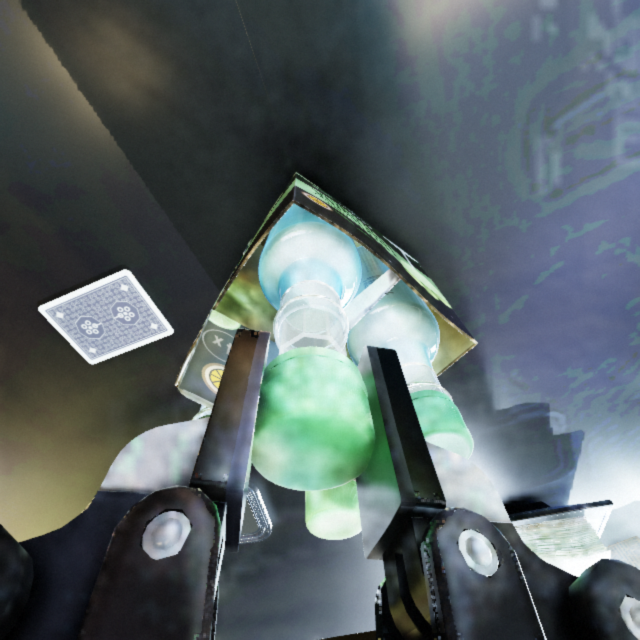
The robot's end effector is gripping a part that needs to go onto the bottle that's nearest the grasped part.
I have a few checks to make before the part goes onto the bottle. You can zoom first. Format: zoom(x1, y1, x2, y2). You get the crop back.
zoom(210, 250, 440, 480)
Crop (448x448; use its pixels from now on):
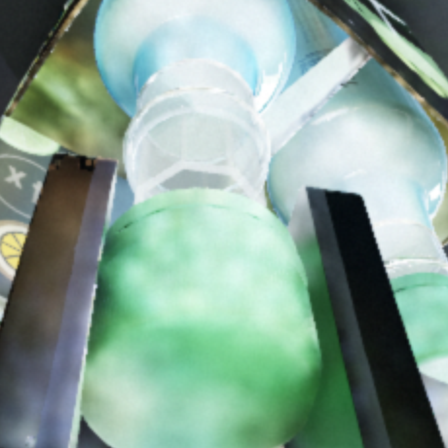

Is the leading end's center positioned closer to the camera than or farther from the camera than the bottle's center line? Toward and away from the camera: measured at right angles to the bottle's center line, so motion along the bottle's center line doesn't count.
closer

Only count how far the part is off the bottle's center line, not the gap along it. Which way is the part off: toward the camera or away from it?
Toward the camera, 4 mm.

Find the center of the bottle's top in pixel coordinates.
(197, 217)

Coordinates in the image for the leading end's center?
(197, 270)

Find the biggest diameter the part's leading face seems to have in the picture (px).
202

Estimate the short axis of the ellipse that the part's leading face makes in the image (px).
153

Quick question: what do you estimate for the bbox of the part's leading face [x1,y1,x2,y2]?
[95, 187, 297, 340]

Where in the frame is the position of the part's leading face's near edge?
(196, 186)

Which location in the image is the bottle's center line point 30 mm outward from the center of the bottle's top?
(199, 386)

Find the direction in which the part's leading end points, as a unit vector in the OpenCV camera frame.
[-0.03, -0.50, 0.86]

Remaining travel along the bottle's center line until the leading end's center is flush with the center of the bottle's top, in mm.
16 mm

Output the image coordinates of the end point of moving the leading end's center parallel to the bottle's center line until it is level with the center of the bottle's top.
(196, 194)
